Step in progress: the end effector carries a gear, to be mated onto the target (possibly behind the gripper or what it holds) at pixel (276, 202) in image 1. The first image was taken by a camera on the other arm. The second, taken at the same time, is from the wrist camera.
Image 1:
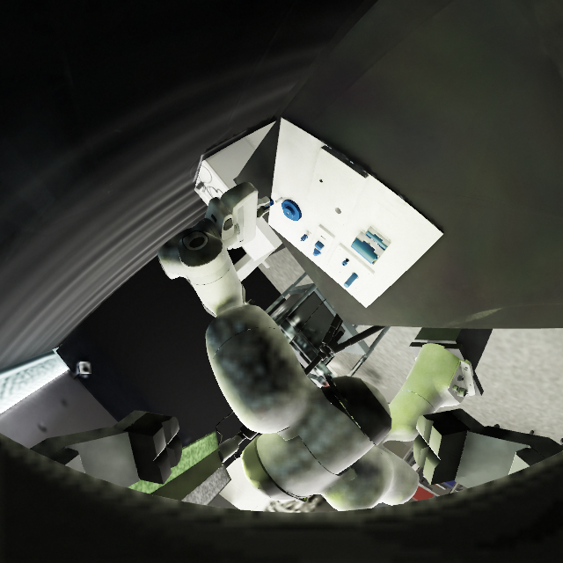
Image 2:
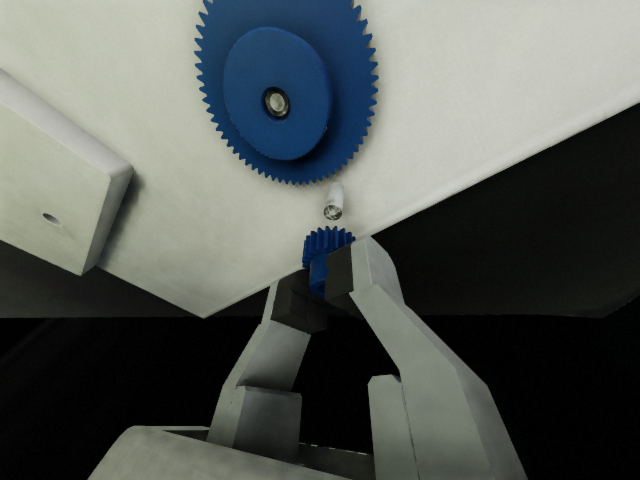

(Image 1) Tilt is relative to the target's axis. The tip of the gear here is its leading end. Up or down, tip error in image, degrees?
Down 8.0°
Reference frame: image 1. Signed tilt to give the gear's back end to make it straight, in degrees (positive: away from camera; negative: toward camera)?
-4.4°
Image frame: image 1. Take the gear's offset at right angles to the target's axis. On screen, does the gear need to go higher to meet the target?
No
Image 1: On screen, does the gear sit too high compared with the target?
Yes
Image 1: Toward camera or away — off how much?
2.0 mm toward the camera.
